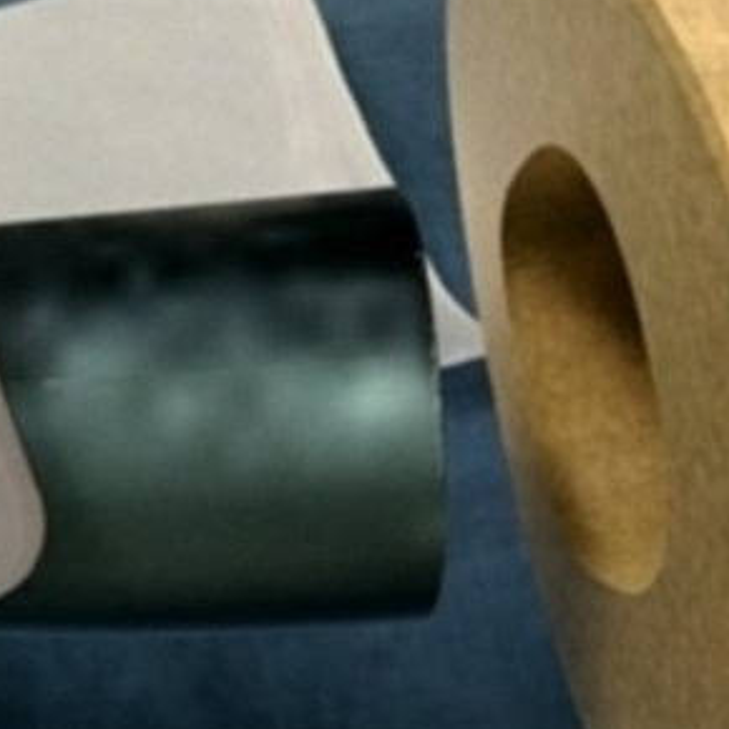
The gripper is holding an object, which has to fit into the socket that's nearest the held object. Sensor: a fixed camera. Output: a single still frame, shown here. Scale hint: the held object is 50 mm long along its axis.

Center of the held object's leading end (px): (406, 404)
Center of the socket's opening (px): (569, 373)
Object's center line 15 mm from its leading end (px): (211, 419)
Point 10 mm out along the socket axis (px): (448, 402)
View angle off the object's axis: 83.3°
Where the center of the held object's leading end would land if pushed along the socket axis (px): (569, 366)
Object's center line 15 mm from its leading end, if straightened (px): (214, 442)
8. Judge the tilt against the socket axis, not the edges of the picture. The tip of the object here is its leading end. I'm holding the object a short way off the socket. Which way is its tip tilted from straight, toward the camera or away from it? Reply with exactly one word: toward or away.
away
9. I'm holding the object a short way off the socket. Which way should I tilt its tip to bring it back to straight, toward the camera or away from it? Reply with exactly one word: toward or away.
toward
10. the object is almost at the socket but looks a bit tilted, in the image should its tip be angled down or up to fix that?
its tip should be angled up.
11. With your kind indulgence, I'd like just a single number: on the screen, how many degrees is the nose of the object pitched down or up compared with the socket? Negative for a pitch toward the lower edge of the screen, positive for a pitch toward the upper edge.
-6.8°
